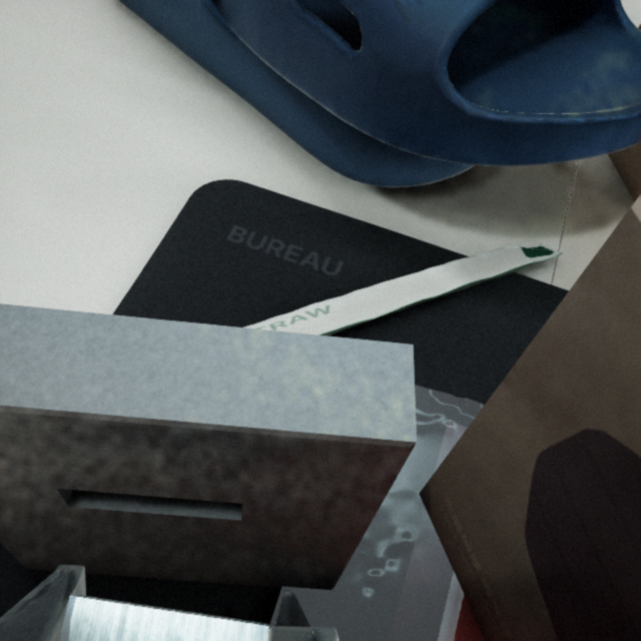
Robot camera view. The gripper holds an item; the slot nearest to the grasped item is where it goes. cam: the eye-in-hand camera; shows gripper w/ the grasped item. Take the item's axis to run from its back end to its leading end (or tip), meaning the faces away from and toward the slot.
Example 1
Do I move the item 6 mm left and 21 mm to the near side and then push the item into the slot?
No. That move goes the wrong way. Tilt the item's back end 2.2° to the far side, pivoting on its leading end. Twist it 17.3° counterclockwise, as seen from its back end. Shift the item 6 mm left and 21 mm to the far side. Then guide it straight in.
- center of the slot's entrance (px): (153, 505)
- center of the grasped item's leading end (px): (169, 612)
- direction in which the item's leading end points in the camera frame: [0.05, -0.81, 0.59]
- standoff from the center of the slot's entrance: 22 mm
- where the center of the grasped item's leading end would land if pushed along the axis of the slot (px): (192, 470)
